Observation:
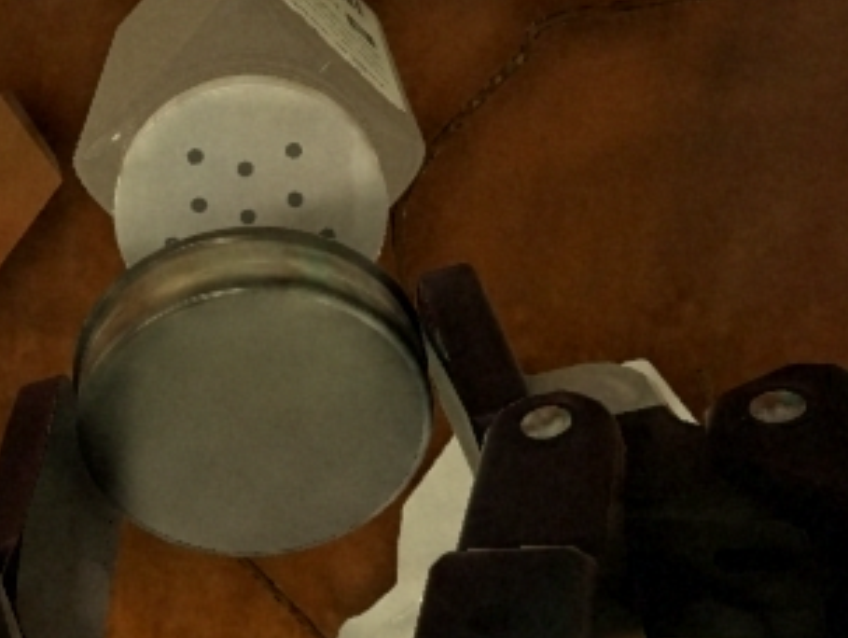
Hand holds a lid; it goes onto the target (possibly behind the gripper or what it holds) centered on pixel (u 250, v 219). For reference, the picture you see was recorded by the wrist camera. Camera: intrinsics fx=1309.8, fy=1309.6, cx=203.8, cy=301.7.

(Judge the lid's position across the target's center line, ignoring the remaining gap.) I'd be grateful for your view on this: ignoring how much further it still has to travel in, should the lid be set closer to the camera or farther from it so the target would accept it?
closer
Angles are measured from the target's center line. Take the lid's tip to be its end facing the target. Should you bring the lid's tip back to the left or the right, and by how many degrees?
The right, 2.1°
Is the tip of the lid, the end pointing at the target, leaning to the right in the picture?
No
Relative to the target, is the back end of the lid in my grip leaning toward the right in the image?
Yes
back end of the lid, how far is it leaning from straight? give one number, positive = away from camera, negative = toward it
+9.1°
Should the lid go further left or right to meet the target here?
right
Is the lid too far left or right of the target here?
left
